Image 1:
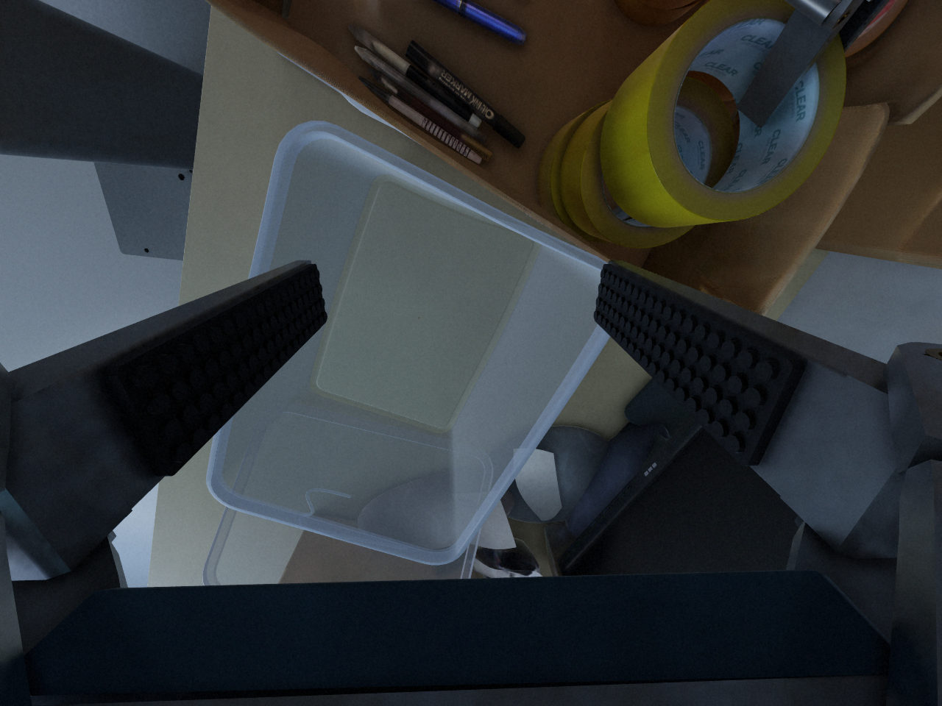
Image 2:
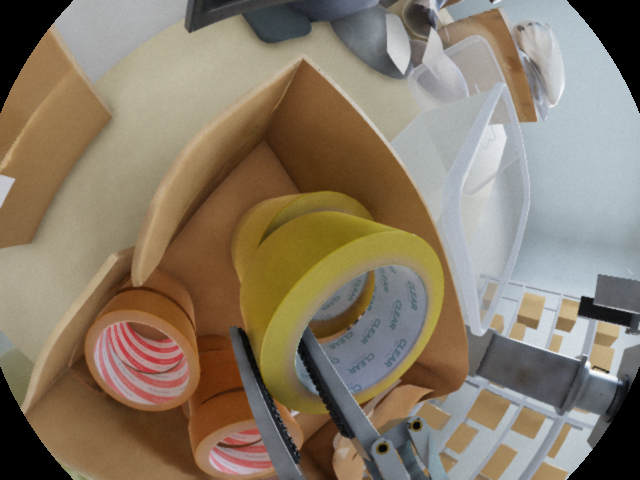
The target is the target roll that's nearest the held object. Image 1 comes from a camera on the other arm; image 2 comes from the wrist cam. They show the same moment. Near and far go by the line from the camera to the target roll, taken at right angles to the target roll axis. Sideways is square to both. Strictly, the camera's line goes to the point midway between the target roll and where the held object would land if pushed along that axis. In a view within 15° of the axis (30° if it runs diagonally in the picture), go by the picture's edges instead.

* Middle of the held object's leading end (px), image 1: (677, 143)
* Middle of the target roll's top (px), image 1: (656, 169)
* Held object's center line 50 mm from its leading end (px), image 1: (732, 117)
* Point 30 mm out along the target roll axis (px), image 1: (678, 167)
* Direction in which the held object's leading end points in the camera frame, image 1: [-0.08, -0.28, 0.96]
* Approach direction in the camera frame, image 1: [-0.03, -0.43, 0.90]
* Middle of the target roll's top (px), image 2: (329, 270)
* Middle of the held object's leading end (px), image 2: (322, 293)
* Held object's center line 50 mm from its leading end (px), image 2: (361, 330)
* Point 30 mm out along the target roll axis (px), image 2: (353, 279)
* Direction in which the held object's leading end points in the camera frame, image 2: [-0.42, -0.24, 0.87]
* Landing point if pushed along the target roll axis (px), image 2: (314, 288)
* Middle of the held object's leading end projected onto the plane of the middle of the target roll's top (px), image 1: (669, 144)
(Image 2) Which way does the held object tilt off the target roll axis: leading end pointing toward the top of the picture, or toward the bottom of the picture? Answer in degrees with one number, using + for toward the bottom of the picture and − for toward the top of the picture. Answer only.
-9.1
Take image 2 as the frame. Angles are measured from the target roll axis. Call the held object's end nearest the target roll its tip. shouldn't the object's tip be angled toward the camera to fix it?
yes
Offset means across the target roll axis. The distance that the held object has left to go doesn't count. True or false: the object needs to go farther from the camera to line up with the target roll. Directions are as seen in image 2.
True
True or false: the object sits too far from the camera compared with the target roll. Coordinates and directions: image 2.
False
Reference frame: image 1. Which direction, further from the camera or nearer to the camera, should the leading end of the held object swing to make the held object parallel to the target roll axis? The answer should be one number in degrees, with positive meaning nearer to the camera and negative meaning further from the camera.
-3.9
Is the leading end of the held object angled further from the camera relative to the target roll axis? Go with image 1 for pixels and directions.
No
